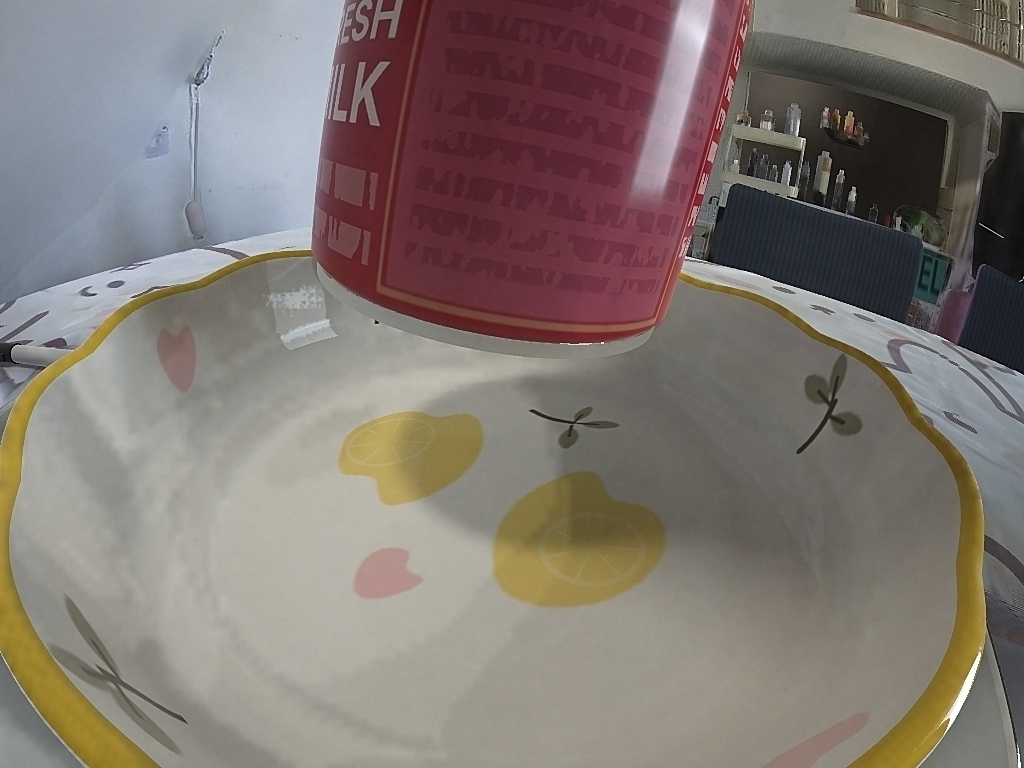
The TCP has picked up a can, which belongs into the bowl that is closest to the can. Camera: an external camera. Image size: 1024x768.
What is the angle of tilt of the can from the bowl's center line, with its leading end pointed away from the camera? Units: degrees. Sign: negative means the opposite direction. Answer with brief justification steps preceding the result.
Leading end at (489, 277)
30 mm back along its center line: (523, 115)
If it were straight, that would be at (502, 112)
The difference has a component of 0.8 px toward the camera
At about 0.49 px/mm, that's 0.8 / 0.49 = 1.6 mm
Its upper end leans asin(1.6 / 30) = 3° that way, so its leading end points away from the camera
So: 3

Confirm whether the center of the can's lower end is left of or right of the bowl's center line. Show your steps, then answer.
Leading end at (489, 277), bowl at (501, 329)
Gap along the axis ≈ 4.7 mm
Pushed straight in, it lands at (487, 301)
Its miss has a component of 16.2 px left
Scale that way ≈ 5.8 px/mm
Offset = 16.2 / 5.8 = 2.8 mm
So: Left

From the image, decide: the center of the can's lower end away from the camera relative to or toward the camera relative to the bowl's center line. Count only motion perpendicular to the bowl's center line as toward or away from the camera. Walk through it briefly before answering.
Leading end at (489, 277), bowl at (501, 329)
Gap along the axis ≈ 4.7 mm
Pushed straight in, it lands at (487, 301)
Its miss has a component of 26.9 px away from the camera
Scale that way ≈ 1.84 px/mm
Offset = 26.9 / 1.84 = 14.6 mm
So: Away

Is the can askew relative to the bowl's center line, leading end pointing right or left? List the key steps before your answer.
Leading end at (489, 277)
30 mm back along its center line: (523, 115)
If it were straight, that would be at (502, 112)
The difference has a component of 20.8 px right
At about 5.91 px/mm, that's 20.8 / 5.91 = 3.5 mm
Its upper end leans asin(3.5 / 30) = 7° that way, so its leading end points left
So: Left

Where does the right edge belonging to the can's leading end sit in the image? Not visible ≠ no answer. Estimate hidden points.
(647, 310)

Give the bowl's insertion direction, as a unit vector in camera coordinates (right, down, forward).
[-0.09, 0.89, 0.45]
